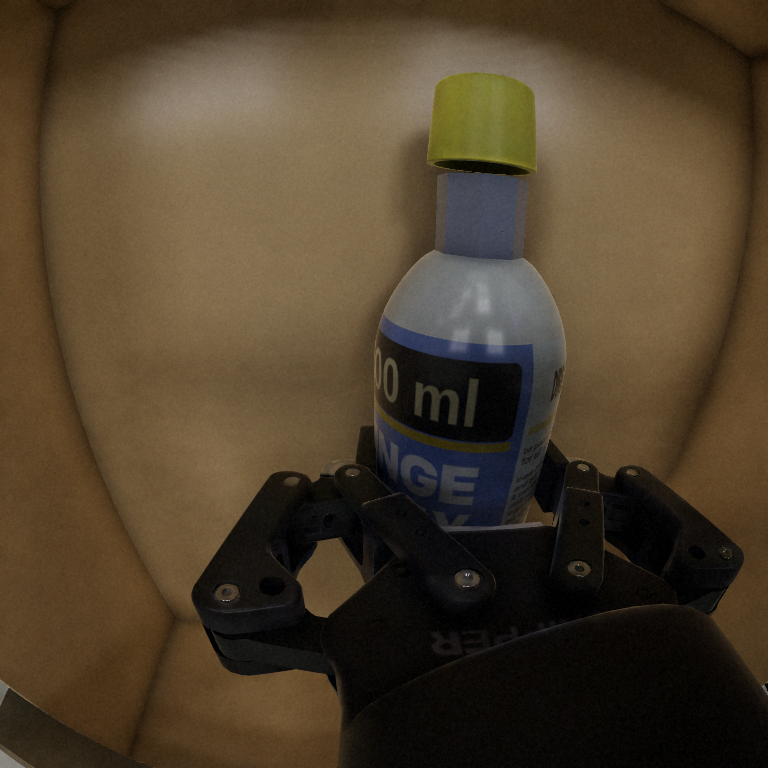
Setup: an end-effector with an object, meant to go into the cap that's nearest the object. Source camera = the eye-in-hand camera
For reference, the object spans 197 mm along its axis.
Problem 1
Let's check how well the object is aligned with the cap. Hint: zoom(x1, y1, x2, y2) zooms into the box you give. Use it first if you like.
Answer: zoom(300, 70, 670, 440)
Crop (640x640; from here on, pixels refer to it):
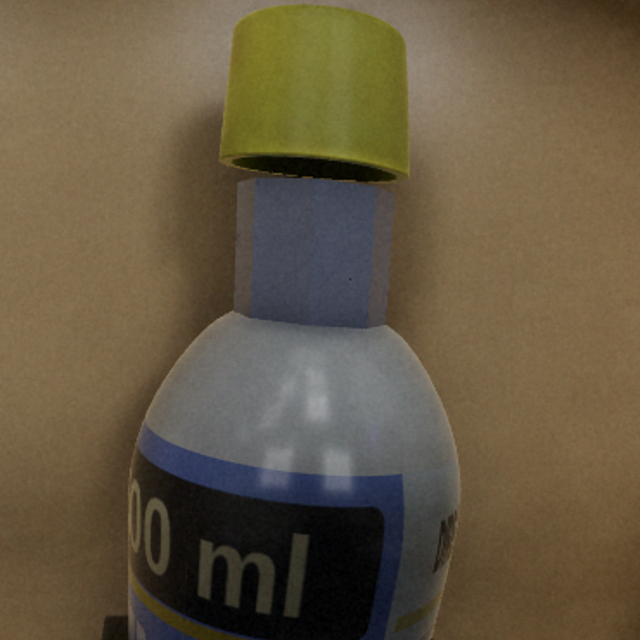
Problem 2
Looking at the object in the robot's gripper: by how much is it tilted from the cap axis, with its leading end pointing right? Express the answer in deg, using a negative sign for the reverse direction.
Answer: -1
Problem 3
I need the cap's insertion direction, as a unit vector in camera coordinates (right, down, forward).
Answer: [0.03, -0.90, -0.44]
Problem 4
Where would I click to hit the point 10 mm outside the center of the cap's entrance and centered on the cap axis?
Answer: (310, 222)
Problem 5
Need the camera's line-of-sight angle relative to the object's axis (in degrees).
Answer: 85
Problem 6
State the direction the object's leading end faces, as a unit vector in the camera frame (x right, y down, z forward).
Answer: [0.01, -0.90, -0.43]
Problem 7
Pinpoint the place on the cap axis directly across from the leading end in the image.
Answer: (313, 185)
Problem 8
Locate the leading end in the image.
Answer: (315, 186)
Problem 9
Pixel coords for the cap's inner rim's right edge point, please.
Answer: (397, 179)
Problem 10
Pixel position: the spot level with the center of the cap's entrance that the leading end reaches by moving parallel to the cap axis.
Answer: (316, 170)
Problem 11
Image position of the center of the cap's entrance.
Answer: (314, 169)
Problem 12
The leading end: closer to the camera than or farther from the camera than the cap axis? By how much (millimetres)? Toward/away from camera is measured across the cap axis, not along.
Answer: Can't tell exactly from this view: probably between 5.0 mm closer and 6.0 mm farther. A closer look or another angle would help.
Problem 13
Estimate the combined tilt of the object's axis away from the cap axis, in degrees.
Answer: 1
